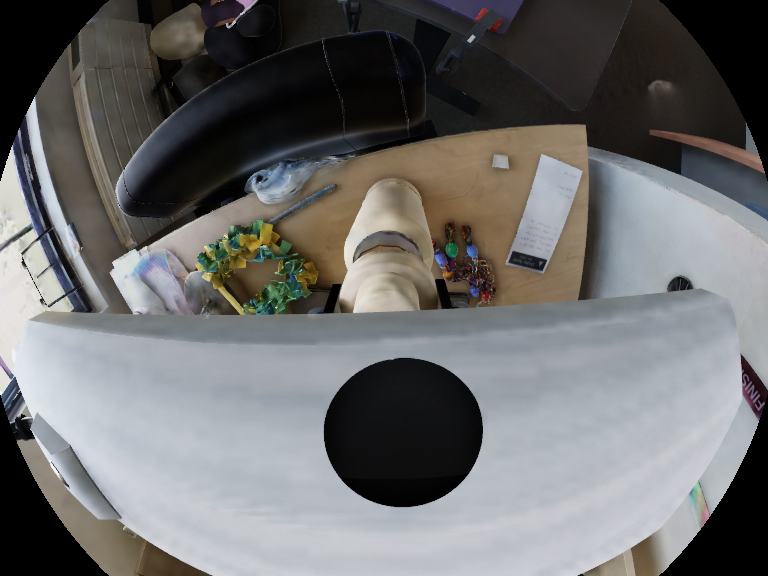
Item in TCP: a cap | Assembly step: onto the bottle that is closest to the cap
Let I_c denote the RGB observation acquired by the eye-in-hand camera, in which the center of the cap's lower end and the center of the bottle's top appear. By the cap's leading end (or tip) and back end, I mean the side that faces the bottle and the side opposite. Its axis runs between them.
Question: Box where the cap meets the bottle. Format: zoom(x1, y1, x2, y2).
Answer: zoom(290, 180, 460, 350)
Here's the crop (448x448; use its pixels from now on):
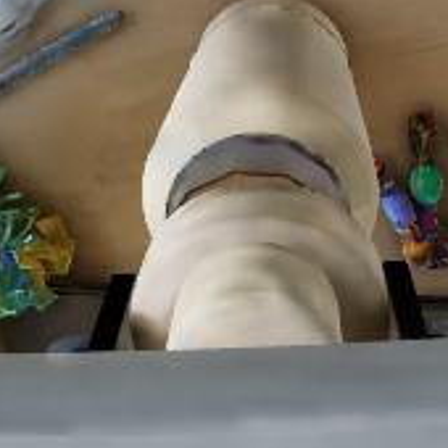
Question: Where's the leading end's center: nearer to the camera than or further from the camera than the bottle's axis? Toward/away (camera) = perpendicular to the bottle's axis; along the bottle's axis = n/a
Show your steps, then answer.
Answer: Leading end at [262, 290], bottle at [255, 257]
Gap along the axis ≈ 30.0 mm
Pushed straight on, it lands at [265, 239]
Its miss has a component of 18.8 px nearer to the camera
Scale that way ≈ 2.64 px/mm
Offset = 18.8 / 2.64 = 7.1 mm
Answer: nearer
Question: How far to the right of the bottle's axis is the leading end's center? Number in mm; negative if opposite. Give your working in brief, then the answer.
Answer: Leading end at [262, 290], bottle at [255, 257]
Gap along the axis ≈ 30.0 mm
Pushed straight on, it lands at [265, 239]
Its miss has a component of 9.3 px to the right
Scale that way ≈ 3.06 px/mm
Offset = 9.3 / 3.06 = 3.0 mm
Answer: 3.0
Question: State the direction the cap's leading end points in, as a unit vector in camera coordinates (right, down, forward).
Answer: [0.04, -0.54, 0.84]
